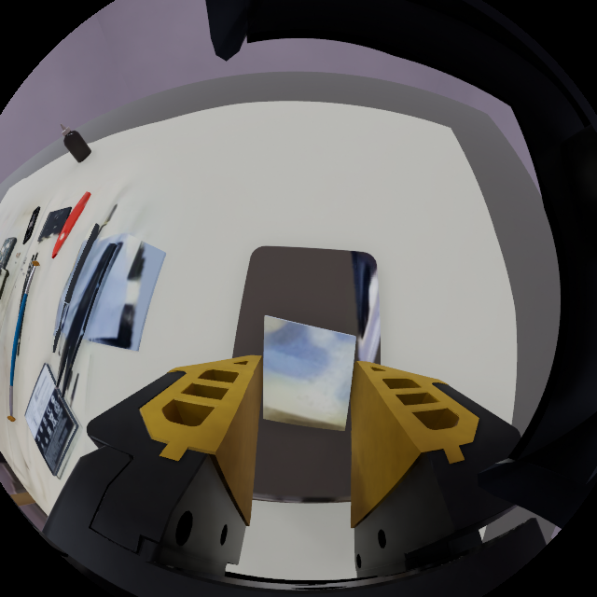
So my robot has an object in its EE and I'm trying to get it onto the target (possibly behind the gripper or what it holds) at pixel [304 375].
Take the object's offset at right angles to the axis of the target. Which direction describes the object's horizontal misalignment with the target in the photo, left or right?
Right
